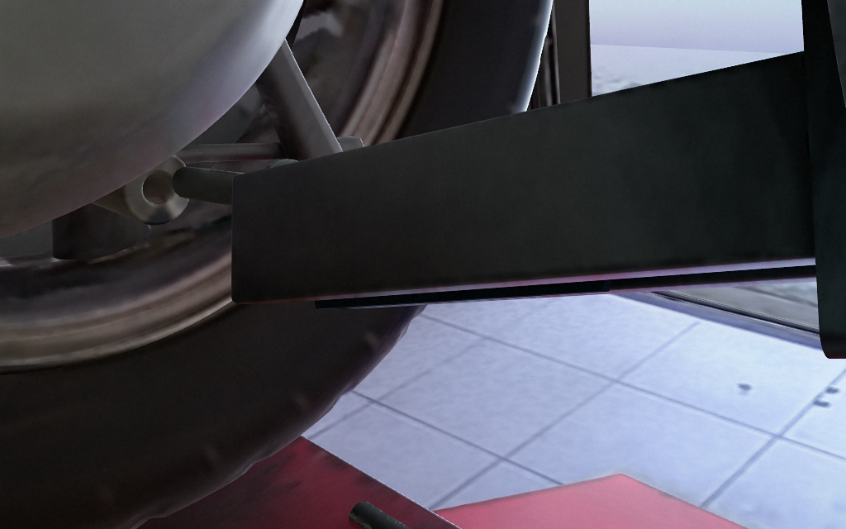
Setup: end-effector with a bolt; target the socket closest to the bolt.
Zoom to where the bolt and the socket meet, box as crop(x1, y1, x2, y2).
crop(110, 100, 270, 260)
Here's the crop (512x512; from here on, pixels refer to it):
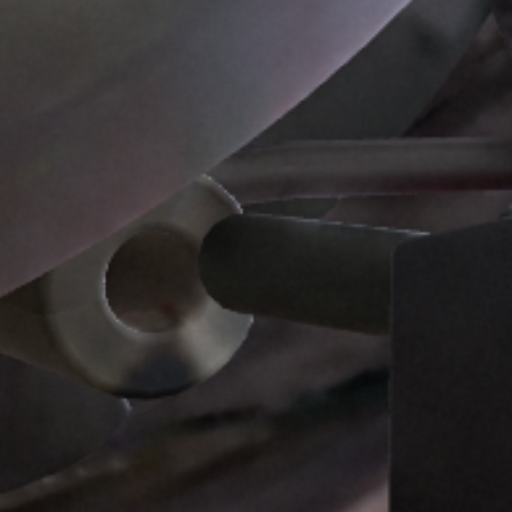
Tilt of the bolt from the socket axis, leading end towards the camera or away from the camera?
Away
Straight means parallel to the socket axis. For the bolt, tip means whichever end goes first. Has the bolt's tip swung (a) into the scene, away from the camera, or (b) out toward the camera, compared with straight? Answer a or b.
a
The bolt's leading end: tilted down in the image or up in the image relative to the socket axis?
Down
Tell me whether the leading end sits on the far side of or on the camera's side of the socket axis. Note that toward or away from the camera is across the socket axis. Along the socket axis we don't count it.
Camera's side
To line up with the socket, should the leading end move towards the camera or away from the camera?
Away
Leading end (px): [238, 262]
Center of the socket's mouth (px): [156, 283]
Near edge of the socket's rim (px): [110, 269]
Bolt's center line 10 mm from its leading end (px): [323, 273]
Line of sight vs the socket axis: 29°
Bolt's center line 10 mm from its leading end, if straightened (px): [325, 287]
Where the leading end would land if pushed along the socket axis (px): [149, 235]
